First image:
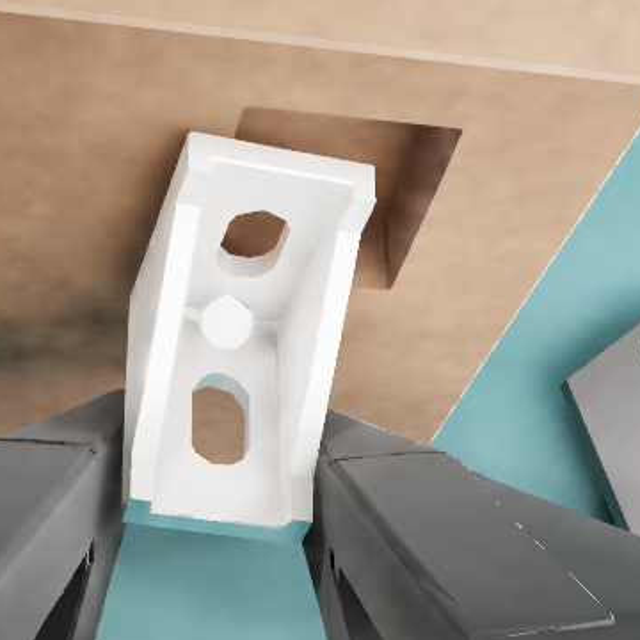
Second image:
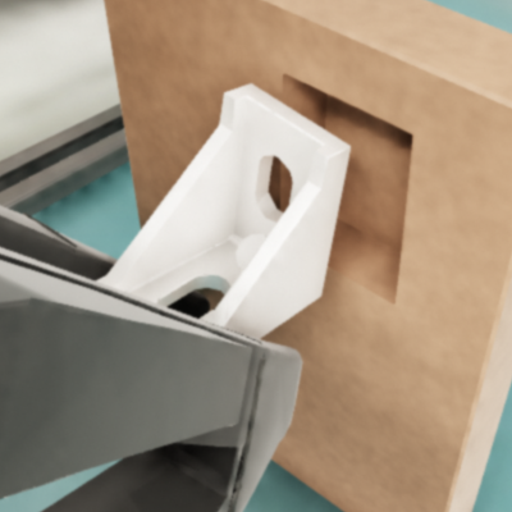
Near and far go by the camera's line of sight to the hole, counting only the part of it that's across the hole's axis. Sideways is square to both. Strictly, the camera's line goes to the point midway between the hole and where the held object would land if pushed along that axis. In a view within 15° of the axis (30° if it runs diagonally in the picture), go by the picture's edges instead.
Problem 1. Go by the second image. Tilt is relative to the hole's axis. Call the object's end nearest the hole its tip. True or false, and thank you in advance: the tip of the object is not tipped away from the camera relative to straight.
False

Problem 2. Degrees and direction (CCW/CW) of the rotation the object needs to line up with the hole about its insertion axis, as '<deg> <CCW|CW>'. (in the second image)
4.6 CCW

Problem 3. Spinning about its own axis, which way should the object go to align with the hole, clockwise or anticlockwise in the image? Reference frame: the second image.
It should go anticlockwise.

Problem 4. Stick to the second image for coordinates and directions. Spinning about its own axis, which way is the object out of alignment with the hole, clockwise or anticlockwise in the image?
It's out clockwise.

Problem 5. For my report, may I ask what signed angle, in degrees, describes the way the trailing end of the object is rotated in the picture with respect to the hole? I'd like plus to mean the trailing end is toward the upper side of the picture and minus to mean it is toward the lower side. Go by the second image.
+4.7°

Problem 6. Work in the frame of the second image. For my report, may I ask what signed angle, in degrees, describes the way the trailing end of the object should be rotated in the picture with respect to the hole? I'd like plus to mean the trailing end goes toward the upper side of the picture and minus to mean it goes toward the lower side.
-4.7°

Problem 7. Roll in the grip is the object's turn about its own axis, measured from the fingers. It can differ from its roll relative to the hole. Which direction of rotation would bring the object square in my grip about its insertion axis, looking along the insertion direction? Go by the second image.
Counterclockwise

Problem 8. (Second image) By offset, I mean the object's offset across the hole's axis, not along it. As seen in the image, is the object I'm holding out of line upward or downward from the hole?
upward

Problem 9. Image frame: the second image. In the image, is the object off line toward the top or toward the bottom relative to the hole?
Toward the top

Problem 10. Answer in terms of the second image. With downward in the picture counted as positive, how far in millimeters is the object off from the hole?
-5 mm

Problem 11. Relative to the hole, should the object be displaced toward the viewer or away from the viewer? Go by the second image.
Toward the viewer
